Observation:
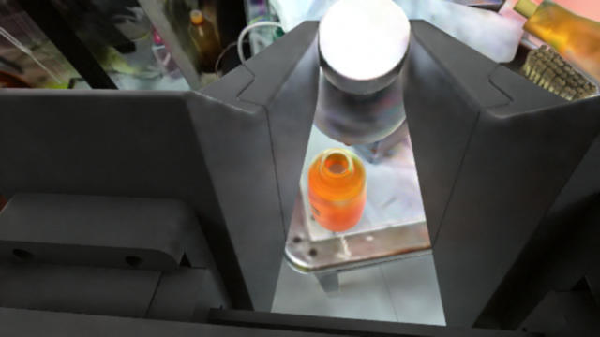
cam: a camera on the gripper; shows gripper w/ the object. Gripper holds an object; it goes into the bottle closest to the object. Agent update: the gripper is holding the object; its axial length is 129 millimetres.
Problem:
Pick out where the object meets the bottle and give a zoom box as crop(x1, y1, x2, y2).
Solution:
crop(300, 100, 400, 200)
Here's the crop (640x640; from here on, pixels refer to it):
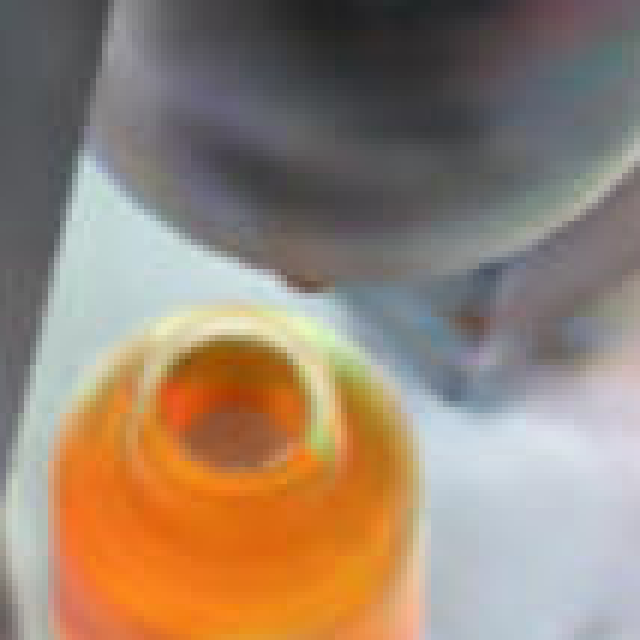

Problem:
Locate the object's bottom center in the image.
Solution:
[310, 259]

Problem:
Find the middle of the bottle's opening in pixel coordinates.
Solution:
[236, 401]

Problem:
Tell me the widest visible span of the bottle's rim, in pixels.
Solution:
143

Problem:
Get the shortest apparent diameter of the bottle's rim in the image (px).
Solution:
130

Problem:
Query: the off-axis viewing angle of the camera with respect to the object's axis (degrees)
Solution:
12

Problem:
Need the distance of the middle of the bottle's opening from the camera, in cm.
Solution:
25.2 cm

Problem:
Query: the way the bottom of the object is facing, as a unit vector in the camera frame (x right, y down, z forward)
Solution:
[0.11, 0.13, 0.99]

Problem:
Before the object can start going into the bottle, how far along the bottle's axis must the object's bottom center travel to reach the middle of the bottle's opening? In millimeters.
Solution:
33.4 mm

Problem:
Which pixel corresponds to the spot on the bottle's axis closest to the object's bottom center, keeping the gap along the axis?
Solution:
[236, 255]

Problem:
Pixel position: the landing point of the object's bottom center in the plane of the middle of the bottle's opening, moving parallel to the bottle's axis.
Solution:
[301, 406]

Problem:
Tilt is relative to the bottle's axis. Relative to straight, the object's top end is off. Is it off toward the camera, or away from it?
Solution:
toward

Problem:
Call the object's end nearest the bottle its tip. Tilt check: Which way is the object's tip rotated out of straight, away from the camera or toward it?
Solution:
The tip is rotated 15° away from the camera.

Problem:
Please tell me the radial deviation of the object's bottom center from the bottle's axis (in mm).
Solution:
6.5

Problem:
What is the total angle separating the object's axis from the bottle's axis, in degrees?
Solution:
15
